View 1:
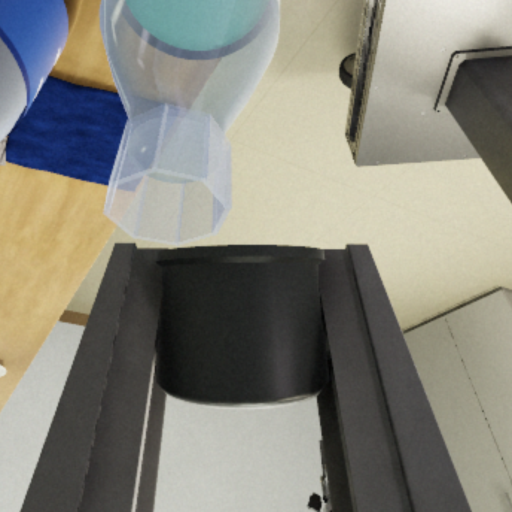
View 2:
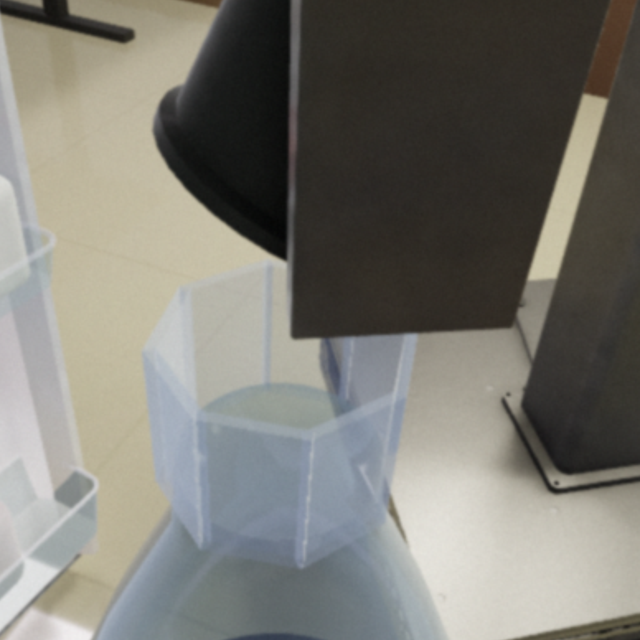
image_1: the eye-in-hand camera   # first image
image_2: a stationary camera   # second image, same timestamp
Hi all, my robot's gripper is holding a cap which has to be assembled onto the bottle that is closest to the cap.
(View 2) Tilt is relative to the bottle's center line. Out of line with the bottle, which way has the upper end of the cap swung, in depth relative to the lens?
Away from the lens
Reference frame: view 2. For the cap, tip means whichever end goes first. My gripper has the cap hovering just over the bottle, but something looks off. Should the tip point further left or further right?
Further right.
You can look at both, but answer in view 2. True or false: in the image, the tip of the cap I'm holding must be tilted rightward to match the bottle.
True
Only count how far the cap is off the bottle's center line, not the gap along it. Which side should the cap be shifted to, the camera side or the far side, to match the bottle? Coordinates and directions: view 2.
The camera side, 18 mm.
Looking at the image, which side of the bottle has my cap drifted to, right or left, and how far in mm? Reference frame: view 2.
Right, 1 mm
